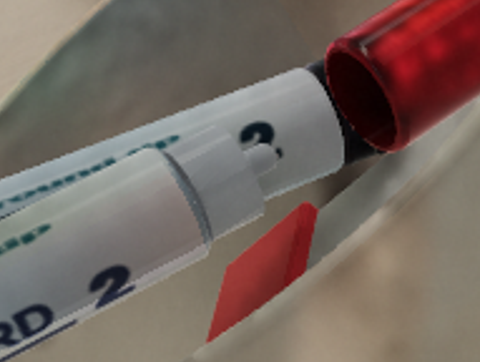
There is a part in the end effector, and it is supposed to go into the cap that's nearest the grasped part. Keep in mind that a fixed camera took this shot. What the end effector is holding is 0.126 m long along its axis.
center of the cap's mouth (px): (361, 100)
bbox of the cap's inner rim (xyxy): [327, 51, 396, 147]
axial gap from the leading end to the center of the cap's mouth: 13.1 mm
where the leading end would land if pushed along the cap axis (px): (359, 96)
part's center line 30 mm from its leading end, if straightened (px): (64, 291)
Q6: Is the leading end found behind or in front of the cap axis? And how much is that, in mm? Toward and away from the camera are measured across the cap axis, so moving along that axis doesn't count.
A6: in front, 0.1 mm
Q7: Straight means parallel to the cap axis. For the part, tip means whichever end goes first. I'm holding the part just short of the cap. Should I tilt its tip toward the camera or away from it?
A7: Away from the camera.
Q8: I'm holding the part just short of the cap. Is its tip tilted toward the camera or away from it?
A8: Toward the camera.
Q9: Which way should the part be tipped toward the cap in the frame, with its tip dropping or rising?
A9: rising
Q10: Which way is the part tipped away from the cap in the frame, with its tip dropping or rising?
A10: dropping
